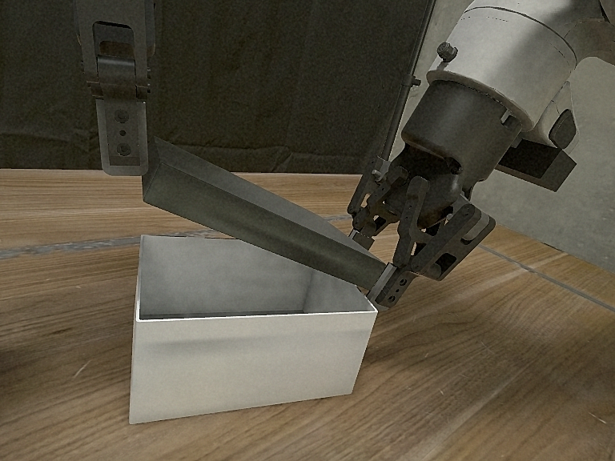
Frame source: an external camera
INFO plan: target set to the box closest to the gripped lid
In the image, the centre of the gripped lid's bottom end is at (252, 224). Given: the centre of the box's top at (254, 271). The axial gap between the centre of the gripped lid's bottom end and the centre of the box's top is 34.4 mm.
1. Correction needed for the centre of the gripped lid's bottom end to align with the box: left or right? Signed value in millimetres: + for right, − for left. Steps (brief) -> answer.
Leading end at (252, 224), box at (254, 271)
Gap along the axis ≈ 34.4 mm
Pushed straight on, it lands at (245, 265)
Its miss has a component of 9.8 px left
Scale that way ≈ 1.34 px/mm
Offset = 9.8 / 1.34 = 7.3 mm
Answer: 7.3
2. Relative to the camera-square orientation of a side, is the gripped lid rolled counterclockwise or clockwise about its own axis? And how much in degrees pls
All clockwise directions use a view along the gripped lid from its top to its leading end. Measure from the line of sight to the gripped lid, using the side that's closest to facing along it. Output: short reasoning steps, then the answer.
Across its leading end, its midline runs from (141, 177) to (335, 259)
Square to the camera, that would run from (149, 171) to (348, 273)
So it's rolled about 22° counterclockwise
Answer: 22° counterclockwise
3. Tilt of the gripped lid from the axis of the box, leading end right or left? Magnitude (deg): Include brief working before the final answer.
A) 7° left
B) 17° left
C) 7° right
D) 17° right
Leading end at (252, 224)
20 mm back along its center line: (265, 200)
If it were straight, that would be at (257, 198)
The difference has a component of 8.0 px right
At about 1.41 px/mm, that's 8.0 / 1.41 = 5.7 mm
Its top leans asin(5.7 / 20) = 17° that way, so its leading end points left
Answer: B
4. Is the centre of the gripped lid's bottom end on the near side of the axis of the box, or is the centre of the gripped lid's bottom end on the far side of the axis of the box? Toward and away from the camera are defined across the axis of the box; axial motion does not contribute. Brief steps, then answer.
Leading end at (252, 224), box at (254, 271)
Gap along the axis ≈ 34.4 mm
Pushed straight on, it lands at (245, 265)
Its miss has a component of 4.3 px to the far side
Scale that way ≈ 0.65 px/mm
Offset = 4.3 / 0.65 = 6.6 mm
Answer: Far side
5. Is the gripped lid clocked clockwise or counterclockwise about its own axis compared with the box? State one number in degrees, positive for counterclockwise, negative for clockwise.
1
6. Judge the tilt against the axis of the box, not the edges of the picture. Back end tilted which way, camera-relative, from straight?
Away from the camera.
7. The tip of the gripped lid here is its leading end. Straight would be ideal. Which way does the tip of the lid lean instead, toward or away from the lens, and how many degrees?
Toward the lens, 12°
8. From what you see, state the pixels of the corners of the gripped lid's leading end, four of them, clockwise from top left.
(140, 160), (309, 235), (372, 291), (142, 202)
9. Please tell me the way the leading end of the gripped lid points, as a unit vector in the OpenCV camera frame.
[-0.47, 0.87, 0.13]
